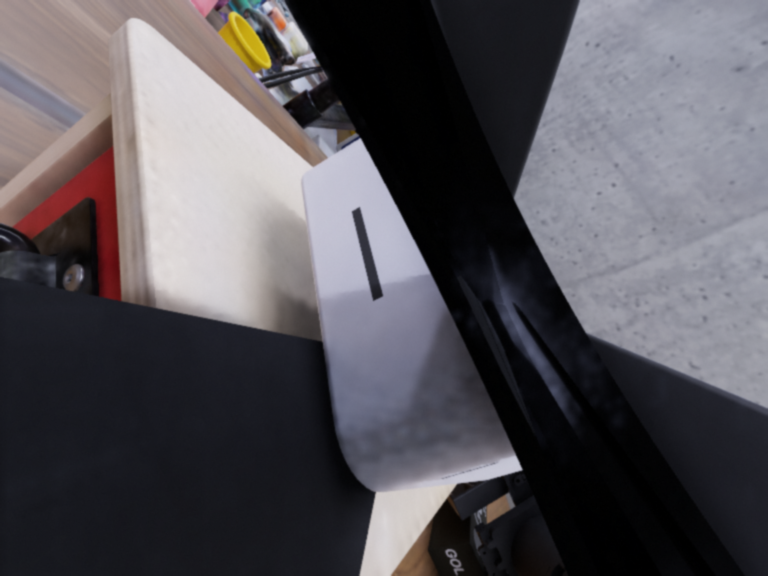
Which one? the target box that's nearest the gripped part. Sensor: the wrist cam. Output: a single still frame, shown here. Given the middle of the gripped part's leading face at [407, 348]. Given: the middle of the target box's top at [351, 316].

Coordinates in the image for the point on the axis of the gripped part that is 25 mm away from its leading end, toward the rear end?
[483, 316]
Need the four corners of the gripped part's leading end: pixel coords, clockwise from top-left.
[293, 160], [428, 304], [487, 480], [336, 498]
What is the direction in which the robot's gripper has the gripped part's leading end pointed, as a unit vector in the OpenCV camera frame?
[-0.87, 0.41, 0.27]
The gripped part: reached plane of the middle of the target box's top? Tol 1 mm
no
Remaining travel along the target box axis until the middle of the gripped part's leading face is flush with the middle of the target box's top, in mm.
20.1 mm
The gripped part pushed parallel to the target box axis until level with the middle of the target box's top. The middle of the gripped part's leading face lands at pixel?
[352, 369]
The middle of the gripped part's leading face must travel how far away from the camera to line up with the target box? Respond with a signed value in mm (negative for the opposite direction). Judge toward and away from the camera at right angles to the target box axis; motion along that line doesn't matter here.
14.6
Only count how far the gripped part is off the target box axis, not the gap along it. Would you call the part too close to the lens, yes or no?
Yes
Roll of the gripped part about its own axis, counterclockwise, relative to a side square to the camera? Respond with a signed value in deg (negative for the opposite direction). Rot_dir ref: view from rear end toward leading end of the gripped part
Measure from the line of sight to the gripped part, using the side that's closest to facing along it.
-23
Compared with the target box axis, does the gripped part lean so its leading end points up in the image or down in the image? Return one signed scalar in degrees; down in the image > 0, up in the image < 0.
1
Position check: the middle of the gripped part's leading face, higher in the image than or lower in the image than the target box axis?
lower
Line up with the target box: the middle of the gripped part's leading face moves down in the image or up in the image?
up
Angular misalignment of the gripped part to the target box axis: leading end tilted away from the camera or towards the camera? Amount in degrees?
towards, 1°
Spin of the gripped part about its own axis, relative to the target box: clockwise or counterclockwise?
clockwise
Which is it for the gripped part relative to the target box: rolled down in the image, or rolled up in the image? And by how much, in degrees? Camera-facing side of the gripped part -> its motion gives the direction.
up, 13°
